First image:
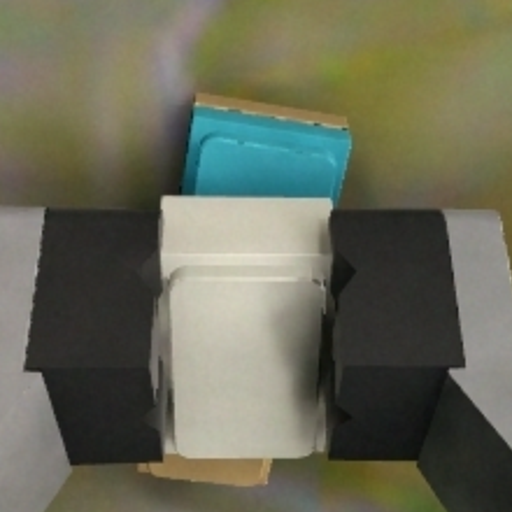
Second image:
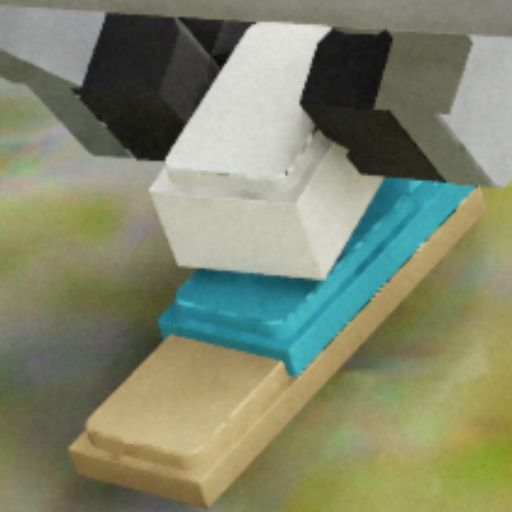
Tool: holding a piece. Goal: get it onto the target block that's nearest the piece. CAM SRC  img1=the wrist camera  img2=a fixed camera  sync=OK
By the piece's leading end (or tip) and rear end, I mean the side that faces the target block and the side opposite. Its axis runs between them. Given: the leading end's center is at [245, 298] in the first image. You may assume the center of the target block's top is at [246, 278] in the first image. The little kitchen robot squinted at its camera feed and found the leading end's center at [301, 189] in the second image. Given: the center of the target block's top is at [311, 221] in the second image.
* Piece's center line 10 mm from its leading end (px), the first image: [245, 364]
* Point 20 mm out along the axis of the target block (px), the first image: [247, 396]
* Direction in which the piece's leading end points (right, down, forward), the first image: [-0.05, -0.56, 0.82]
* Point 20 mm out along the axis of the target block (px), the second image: [262, 48]
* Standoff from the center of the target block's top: 3.8 mm
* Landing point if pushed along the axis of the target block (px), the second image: [310, 221]
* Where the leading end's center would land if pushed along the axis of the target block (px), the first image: [245, 278]
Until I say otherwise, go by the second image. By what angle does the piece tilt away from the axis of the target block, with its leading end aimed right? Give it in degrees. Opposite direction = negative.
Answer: 3
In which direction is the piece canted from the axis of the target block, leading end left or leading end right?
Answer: Right
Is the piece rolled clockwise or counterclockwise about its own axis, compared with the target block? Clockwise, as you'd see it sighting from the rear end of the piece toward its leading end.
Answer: Counterclockwise
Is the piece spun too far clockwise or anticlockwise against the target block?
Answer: anticlockwise
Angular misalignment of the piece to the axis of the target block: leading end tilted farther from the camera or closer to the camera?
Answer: Farther
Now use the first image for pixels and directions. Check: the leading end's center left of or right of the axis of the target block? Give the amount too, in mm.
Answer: Left, 0.1 mm
